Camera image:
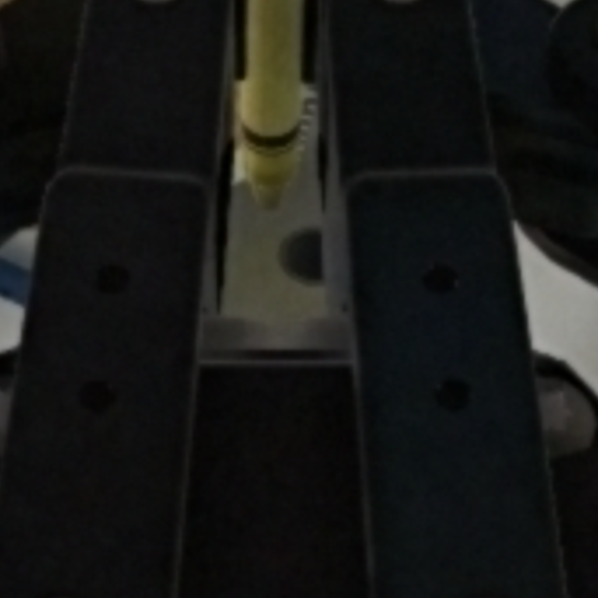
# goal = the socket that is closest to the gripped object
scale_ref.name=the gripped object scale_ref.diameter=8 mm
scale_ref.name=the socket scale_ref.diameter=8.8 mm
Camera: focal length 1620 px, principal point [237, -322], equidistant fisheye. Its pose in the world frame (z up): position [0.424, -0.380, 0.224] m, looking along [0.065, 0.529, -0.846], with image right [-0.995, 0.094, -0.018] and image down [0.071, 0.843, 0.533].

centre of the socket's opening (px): [316, 255]
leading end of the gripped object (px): [269, 204]
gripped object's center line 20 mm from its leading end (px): [270, 126]
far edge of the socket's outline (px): [316, 232]
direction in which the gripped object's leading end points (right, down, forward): [0.01, 0.77, 0.63]
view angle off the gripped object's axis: 32 deg
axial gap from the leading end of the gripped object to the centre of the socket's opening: 3 mm
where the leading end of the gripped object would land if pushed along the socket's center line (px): [268, 217]

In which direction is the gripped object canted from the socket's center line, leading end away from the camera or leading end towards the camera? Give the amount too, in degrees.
7 deg away

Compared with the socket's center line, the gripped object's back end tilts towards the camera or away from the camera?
towards

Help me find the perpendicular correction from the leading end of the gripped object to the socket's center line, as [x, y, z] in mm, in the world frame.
[-6.7, 0.6, 7.1]

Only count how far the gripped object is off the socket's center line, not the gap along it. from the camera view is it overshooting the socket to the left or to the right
to the left

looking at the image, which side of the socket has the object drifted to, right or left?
left

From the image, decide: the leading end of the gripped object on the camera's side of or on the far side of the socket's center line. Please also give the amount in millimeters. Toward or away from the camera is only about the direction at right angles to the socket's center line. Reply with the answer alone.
7 mm to the far side

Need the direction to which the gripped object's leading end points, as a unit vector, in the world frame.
[0.09, 0.99, -0.13]
